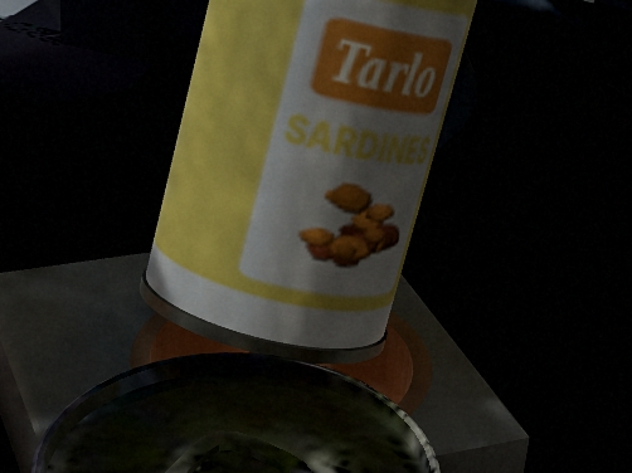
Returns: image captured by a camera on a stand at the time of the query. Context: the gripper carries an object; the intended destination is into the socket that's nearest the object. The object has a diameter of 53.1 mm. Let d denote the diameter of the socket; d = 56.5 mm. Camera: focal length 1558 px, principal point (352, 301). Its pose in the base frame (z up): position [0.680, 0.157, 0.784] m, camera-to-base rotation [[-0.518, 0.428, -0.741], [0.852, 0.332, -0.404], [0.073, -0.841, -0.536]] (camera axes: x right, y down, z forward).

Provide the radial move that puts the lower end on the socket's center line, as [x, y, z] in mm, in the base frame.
[-1.1, 4.7, 0.0]
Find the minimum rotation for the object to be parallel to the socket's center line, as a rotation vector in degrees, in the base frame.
[1, 19, 0]
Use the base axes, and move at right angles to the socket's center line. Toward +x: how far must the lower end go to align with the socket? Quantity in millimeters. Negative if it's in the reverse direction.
-1.1
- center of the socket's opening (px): (282, 358)
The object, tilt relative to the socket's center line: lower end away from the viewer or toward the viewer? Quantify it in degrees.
toward, 16 degrees
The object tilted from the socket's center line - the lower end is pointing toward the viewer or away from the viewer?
toward
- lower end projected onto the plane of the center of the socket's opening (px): (260, 353)
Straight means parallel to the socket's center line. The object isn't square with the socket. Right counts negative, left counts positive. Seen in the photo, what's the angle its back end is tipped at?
-11°
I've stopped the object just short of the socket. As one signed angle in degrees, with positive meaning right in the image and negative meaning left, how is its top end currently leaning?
11°
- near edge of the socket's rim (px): (278, 439)
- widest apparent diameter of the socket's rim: 263 px
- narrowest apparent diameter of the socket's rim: 150 px
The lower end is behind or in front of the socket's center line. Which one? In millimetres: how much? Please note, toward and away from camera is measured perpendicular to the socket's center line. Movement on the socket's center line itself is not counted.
behind, 1.5 mm
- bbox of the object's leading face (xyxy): [139, 269, 383, 364]
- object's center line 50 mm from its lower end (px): (321, 86)
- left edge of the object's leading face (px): (139, 284)
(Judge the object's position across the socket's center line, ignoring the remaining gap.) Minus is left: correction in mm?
4.6 mm
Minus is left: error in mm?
-4.6 mm
